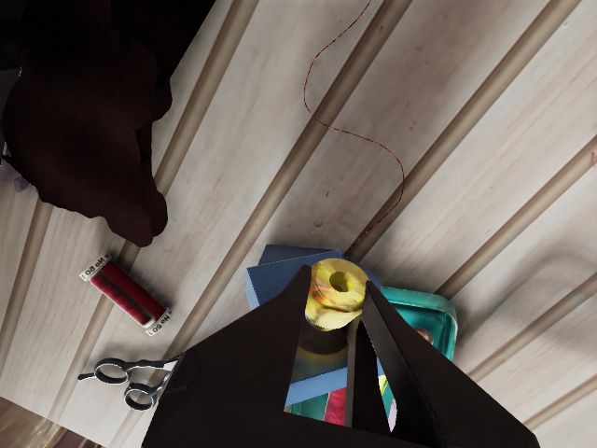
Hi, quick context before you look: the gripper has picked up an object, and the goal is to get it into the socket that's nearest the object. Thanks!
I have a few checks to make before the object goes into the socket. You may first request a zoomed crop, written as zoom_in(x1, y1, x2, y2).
zoom_in(240, 220, 420, 400)
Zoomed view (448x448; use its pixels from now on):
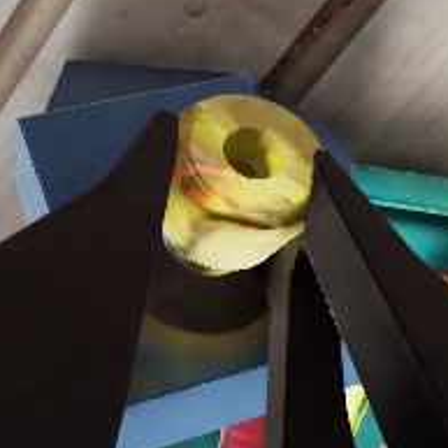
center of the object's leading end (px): x=205, y=236
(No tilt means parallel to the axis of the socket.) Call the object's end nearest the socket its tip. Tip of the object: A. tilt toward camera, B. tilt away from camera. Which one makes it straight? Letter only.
A
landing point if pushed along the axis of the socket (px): x=197, y=268
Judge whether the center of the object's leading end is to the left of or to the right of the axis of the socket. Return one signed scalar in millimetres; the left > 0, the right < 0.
0.3
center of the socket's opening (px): x=201, y=257
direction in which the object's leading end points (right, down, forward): [-0.25, 0.67, 0.70]
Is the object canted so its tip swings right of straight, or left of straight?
Left
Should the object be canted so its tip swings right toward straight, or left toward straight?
Right
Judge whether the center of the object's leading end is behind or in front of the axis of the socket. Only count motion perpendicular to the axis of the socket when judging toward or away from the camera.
in front
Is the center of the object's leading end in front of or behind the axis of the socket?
in front
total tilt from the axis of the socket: 10°
